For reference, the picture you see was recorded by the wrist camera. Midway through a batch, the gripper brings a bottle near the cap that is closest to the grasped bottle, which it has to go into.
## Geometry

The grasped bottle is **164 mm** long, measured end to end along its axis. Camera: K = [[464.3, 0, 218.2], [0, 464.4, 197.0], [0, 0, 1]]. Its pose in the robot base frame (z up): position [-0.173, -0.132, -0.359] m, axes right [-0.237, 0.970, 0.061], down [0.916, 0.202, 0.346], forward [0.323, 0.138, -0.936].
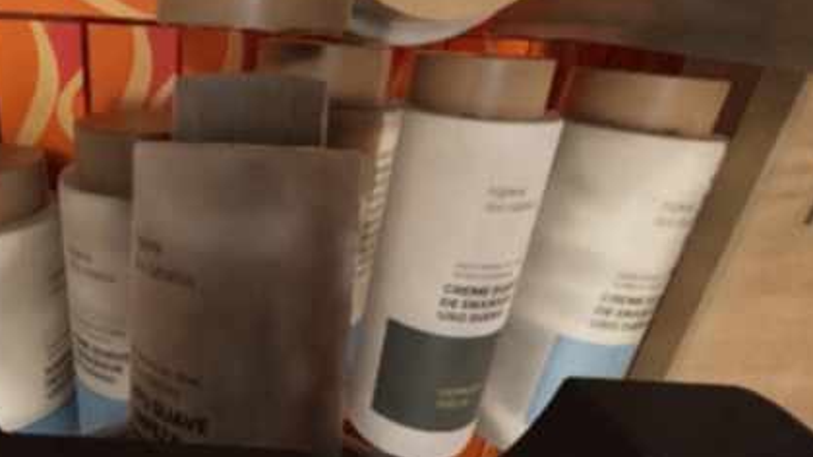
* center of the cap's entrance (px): (251, 29)
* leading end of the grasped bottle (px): (250, 84)
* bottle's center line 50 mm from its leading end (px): (241, 274)
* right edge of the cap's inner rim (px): (338, 33)
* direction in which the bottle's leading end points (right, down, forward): [0.04, -0.99, -0.12]
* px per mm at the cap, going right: 4.2
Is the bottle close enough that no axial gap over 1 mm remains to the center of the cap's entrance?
no
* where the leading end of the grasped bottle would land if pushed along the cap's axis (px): (253, 30)
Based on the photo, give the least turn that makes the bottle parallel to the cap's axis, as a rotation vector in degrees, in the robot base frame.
[-2, 12, 1]
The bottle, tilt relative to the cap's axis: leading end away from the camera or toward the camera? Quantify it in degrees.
away, 12.5°
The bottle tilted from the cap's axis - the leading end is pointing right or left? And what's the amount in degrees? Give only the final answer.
left, 1.0°
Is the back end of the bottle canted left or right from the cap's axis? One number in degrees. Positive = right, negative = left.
1.0
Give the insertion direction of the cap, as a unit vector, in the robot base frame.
[-0.98, -0.19, -0.01]
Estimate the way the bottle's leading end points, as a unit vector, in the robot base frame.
[-0.96, -0.18, -0.23]
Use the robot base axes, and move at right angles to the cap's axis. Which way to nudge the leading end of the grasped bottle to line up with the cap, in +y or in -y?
-y
